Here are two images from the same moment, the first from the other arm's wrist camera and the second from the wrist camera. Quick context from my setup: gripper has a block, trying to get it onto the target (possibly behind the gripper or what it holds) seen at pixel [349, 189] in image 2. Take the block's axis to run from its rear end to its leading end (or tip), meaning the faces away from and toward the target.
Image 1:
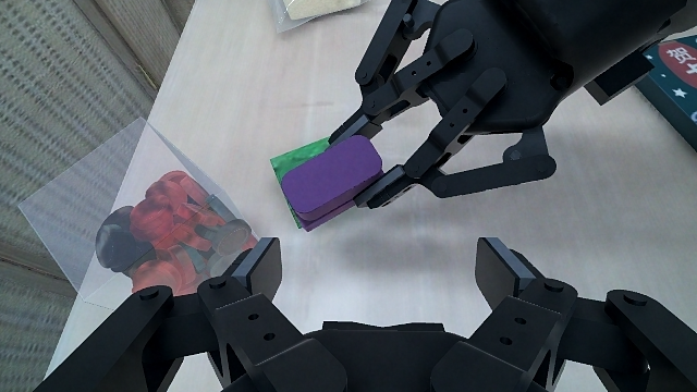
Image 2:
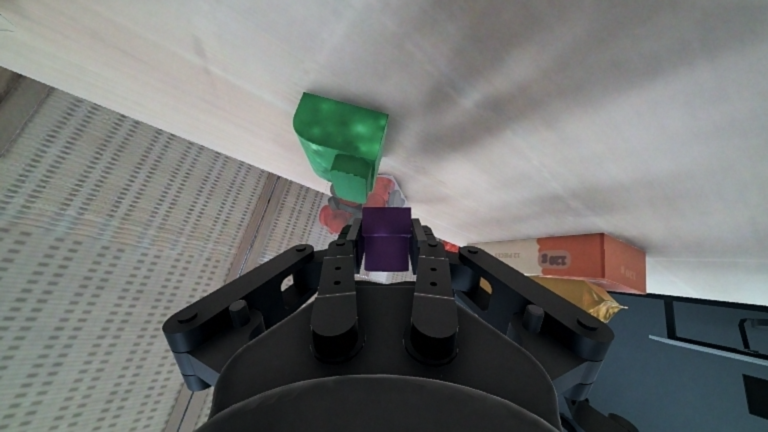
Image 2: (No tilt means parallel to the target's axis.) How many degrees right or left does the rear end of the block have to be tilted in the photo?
14° left.

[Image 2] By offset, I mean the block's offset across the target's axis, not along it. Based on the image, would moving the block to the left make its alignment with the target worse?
No

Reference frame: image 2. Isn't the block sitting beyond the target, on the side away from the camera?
No

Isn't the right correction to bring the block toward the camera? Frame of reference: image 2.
No

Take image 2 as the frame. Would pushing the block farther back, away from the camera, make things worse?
No

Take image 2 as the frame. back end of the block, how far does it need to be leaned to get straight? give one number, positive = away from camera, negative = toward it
-5°
